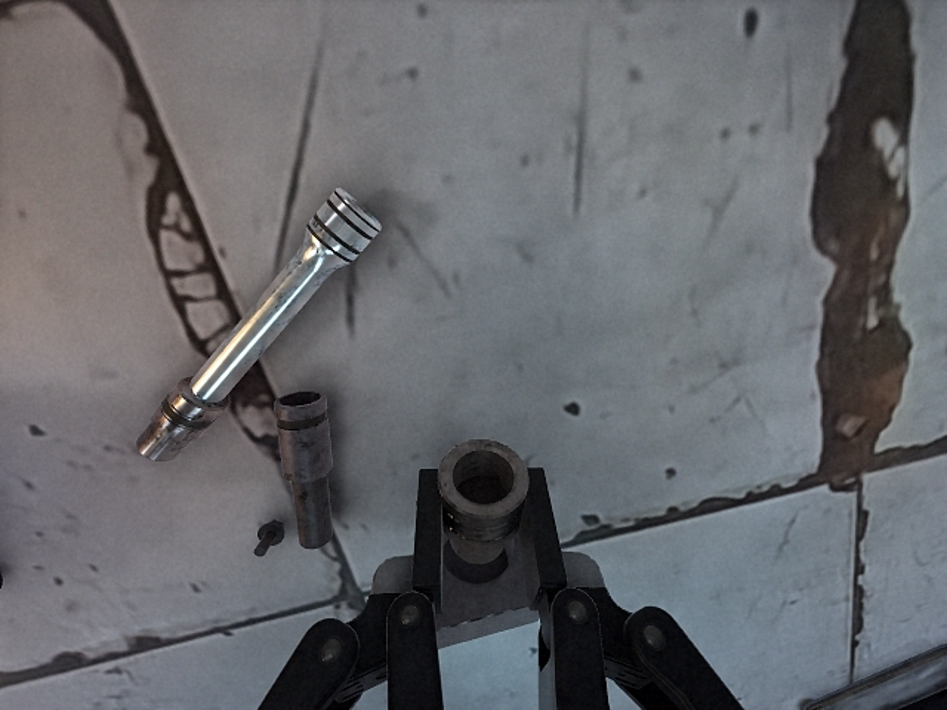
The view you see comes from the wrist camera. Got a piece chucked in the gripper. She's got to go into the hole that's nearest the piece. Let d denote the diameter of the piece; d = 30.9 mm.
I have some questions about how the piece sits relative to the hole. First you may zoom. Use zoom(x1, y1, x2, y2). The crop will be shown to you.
zoom(410, 410, 600, 600)
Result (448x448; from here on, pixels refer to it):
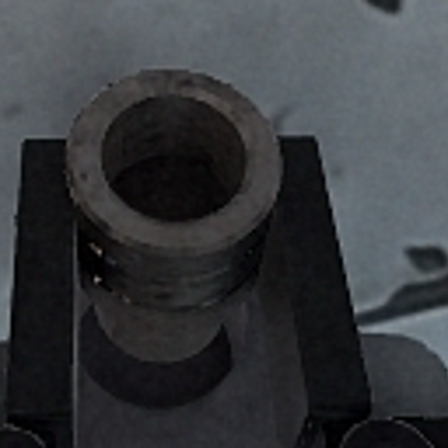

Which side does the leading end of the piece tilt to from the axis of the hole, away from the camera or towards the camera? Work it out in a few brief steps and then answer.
Leading end at (160, 294)
30 mm back along its center line: (169, 198)
If it were straight, that would be at (169, 215)
The difference has a component of 17.1 px away from the camera
At about 6.34 px/mm, that's 17.1 / 6.34 = 2.7 mm
Its rear end leans asin(2.7 / 30) = 5° that way, so its leading end points towards the camera
Final answer: towards
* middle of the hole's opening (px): (157, 308)
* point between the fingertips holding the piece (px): (167, 176)
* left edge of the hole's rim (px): (68, 295)
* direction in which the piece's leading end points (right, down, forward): [-0.04, 0.79, 0.62]
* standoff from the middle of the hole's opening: 6.0 mm
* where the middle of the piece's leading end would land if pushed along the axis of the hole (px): (158, 308)
